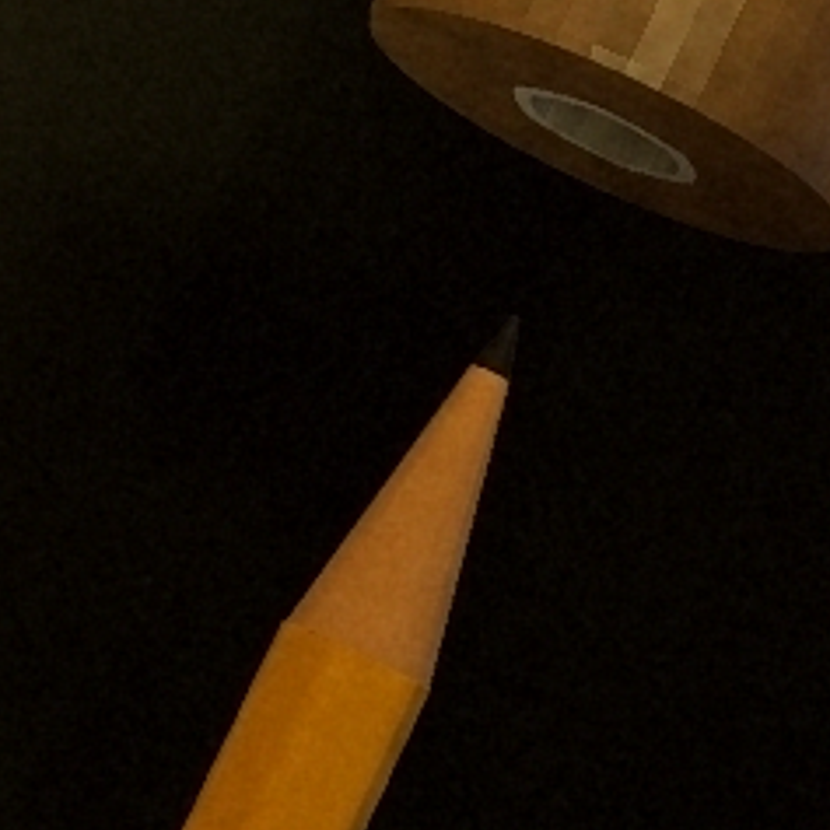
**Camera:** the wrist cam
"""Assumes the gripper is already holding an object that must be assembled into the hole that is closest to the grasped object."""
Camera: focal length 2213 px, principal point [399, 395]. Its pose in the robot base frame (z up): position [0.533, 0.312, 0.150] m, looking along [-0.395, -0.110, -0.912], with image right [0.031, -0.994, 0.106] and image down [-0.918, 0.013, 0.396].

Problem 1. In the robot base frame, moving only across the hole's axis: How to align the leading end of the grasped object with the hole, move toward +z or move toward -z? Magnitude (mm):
-z, 3.6 mm
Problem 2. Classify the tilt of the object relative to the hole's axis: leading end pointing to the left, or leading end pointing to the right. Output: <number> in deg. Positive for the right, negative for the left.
-0.2
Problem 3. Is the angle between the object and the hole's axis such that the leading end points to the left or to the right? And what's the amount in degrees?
left, 0.2 degrees
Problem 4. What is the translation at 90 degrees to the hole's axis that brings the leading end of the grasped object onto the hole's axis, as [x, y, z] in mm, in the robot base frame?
[-1.9, -0.5, -3.6]
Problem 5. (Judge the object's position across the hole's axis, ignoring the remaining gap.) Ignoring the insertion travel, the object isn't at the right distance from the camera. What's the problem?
It's too close to the camera.
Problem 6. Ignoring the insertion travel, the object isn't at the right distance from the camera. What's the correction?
Move it farther from the camera.
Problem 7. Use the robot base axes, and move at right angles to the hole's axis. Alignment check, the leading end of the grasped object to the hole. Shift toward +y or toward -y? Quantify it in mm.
-y, 0.5 mm
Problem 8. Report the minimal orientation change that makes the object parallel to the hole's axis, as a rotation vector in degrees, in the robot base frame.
[-2, -4, 1]
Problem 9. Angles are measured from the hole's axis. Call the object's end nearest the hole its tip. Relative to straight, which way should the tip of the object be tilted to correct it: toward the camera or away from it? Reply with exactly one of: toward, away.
toward
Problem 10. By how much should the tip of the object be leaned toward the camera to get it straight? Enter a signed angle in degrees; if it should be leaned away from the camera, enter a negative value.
5.0°
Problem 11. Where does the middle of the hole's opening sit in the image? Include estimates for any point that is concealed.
[604, 135]
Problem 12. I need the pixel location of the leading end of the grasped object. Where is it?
[516, 316]
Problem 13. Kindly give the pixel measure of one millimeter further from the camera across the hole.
4.6
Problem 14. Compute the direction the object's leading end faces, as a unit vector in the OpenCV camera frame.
[0.43, -0.89, 0.16]
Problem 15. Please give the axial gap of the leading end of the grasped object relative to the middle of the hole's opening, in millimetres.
10.2 mm
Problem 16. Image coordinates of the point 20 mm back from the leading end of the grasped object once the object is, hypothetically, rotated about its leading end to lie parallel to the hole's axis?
[326, 716]
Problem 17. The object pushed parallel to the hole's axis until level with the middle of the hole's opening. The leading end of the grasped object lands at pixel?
[611, 117]
